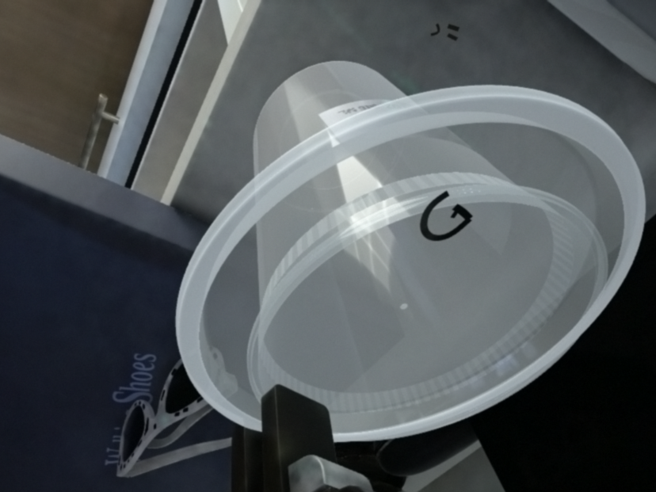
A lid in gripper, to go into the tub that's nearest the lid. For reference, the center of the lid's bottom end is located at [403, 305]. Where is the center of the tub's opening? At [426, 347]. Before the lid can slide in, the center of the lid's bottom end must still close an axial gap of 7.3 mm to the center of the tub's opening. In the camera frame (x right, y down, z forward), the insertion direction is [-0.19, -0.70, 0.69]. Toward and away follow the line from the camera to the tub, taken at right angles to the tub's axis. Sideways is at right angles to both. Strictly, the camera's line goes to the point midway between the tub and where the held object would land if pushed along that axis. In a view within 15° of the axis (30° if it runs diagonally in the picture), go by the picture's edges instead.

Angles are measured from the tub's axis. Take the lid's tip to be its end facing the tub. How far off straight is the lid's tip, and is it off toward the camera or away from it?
2°, toward the camera
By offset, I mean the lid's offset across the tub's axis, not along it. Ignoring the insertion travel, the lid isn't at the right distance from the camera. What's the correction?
Move it farther from the camera.
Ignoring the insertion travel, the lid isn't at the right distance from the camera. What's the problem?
It's too close to the camera.
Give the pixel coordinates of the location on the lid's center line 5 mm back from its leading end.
[409, 318]
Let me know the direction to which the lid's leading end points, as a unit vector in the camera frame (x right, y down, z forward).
[-0.20, -0.71, 0.67]
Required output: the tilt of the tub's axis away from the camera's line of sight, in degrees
56°
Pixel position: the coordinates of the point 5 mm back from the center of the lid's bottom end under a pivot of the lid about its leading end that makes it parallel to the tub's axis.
[409, 318]
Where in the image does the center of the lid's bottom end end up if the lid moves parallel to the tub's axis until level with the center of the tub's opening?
[394, 286]
